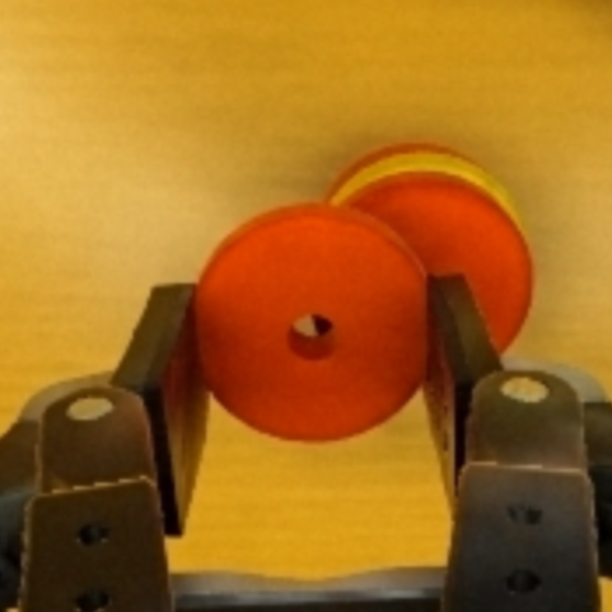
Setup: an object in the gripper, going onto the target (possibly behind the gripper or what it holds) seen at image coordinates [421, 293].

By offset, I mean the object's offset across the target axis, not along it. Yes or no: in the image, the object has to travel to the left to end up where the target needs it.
No

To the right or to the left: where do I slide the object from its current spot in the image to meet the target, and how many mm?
To the right, 17.8 mm
